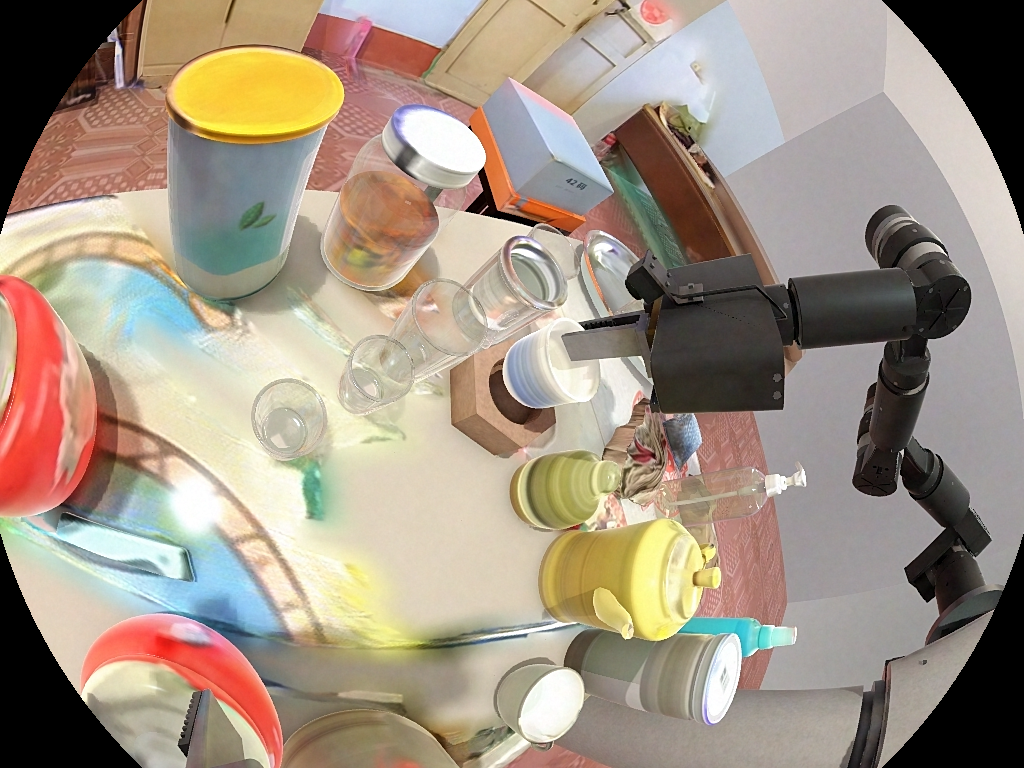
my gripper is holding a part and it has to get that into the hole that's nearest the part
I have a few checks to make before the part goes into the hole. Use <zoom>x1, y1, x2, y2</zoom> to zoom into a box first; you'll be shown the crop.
<zoom>420, 310, 600, 490</zoom>
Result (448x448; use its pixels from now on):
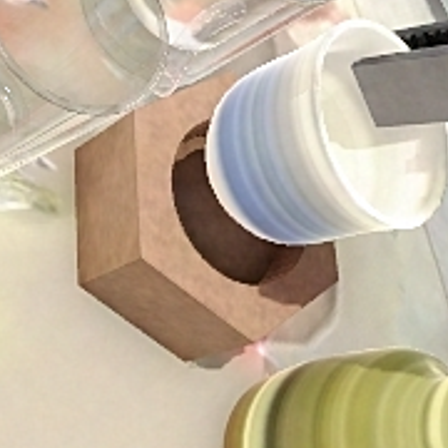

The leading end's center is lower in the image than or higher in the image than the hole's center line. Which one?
higher

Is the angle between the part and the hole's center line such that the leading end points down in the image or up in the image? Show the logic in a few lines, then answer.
Leading end at x=250, y=168
50 mm back along its center line: x=368, y=128
If it were straight, that would be at x=359, y=113
The difference has a component of 16.3 px down in the image
At about 3.41 px/mm, that's 16.3 / 3.41 = 4.8 mm
Its tail end leans asin(4.8 / 50) = 6° that way, so its leading end points up in the image
So: up

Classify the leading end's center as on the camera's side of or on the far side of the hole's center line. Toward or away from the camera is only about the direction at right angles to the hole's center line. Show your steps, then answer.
Leading end at x=250, y=168, hole at x=243, y=199
Gap along the axis ≈ 19.7 mm
Pushed straight in, it lands at x=214, y=186
Its miss has a component of 20.9 px towards the camera
Scale that way ≈ 2.08 px/mm
Offset = 20.9 / 2.08 = 10.0 mm
So: camera's side
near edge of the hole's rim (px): x=183, y=229
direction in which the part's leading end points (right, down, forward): [-0.67, 0.23, 0.70]
